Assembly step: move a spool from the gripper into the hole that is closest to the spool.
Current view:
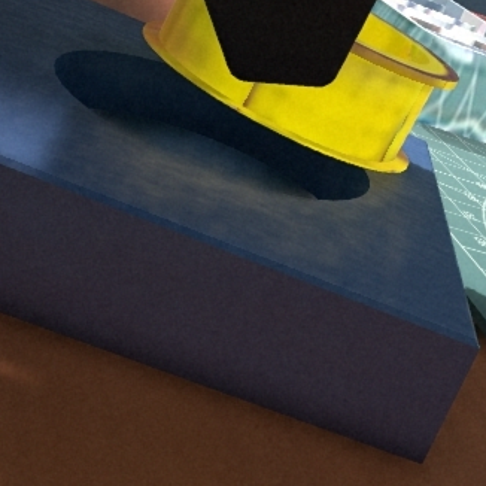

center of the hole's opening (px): [219, 121]
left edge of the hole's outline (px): [59, 55]
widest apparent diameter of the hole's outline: 339 px
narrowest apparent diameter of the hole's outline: 87 px
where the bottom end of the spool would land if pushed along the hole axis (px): [269, 120]
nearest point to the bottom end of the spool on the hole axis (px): [229, 95]
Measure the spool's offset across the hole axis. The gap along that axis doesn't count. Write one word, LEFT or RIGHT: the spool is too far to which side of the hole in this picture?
RIGHT
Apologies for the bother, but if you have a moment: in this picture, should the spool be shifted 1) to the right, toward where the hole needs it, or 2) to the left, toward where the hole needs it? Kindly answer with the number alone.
2
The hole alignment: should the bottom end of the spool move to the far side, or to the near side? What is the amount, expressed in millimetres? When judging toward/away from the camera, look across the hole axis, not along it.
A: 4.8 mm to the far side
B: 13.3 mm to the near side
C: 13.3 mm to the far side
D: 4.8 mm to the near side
B
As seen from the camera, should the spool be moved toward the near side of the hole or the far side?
near
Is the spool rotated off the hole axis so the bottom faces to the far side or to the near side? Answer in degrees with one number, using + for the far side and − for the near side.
-1
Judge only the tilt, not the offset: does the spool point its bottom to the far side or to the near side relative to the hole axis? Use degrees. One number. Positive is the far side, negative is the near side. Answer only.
-1
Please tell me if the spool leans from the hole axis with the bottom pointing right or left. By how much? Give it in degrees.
left, 5°
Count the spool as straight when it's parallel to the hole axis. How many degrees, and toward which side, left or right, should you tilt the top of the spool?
5 degrees, left
